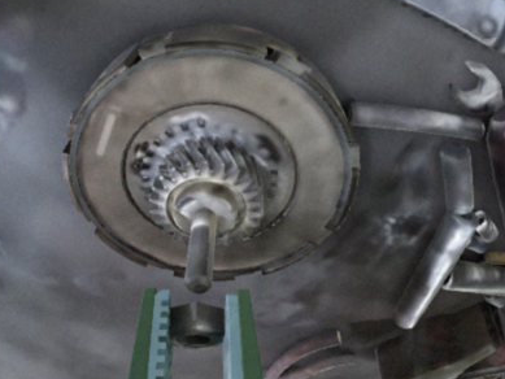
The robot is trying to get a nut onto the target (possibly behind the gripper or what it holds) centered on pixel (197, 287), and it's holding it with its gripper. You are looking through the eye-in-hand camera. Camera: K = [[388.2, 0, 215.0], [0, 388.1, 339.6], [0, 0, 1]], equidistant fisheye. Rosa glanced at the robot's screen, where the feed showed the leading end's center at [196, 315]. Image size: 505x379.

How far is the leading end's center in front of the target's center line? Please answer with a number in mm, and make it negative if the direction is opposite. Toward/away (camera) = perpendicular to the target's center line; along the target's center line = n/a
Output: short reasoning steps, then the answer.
Leading end at [196, 315], target at [197, 287]
Gap along the axis ≈ 11.2 mm
Pushed straight on, it lands at [199, 286]
Its miss has a component of 1.0 px toward the viewer
Scale that way ≈ 1.92 px/mm
Offset = 1.0 / 1.92 = 0.5 mm
So: 0.5
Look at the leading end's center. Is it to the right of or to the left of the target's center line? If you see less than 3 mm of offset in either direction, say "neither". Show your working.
Leading end at [196, 315], target at [197, 287]
Gap along the axis ≈ 11.2 mm
Pushed straight on, it lands at [199, 286]
Its miss has a component of 1.6 px to the right
Scale that way ≈ 3.1 px/mm
Offset = 1.6 / 3.1 = 0.5 mm
So: neither
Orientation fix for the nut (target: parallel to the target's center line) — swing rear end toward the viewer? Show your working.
If it were straight, the nut would be seen about 56° from end-on
It's seen about 67° from end-on
Its rear end leans 67 - 56 = 11° away from the viewer, so its leading end points toward the viewer
So: yes
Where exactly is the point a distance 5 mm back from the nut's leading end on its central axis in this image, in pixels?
[196, 330]
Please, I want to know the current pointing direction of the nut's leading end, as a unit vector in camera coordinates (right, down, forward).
[-0.01, -0.94, 0.33]
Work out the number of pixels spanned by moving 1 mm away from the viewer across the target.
1.9
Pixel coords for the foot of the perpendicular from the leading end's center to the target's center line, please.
[194, 316]
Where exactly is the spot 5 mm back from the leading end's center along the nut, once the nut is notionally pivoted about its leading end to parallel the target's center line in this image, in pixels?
[195, 329]
